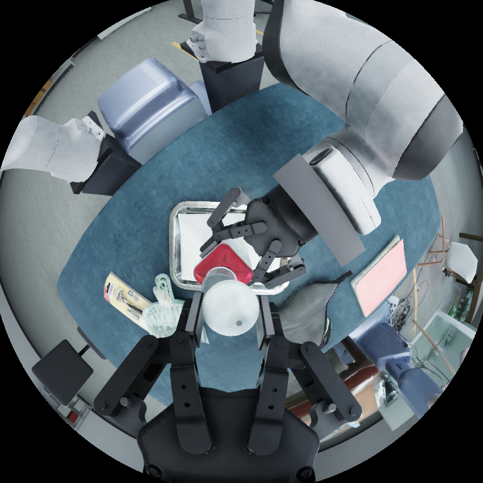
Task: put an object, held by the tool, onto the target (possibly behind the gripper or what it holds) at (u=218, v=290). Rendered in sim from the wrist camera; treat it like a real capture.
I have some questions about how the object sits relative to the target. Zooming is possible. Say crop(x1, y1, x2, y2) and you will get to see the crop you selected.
crop(170, 240, 290, 360)
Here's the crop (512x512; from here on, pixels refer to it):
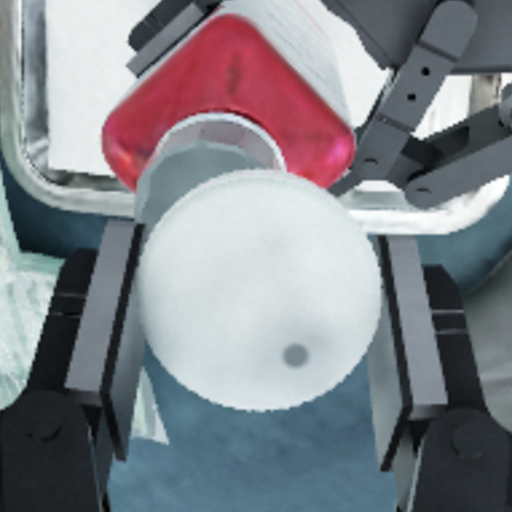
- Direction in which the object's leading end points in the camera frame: [-0.05, 0.18, 0.98]
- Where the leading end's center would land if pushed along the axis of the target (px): (264, 207)

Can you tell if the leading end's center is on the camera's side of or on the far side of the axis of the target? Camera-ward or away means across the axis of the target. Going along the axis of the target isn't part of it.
Camera's side

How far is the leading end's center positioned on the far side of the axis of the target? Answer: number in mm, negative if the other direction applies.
-4
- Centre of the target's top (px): (209, 213)
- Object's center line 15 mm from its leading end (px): (258, 295)
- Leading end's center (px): (259, 278)

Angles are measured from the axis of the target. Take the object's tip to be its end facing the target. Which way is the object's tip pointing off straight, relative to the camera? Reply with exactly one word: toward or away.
away
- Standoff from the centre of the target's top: 32 mm
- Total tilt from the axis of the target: 18.8°
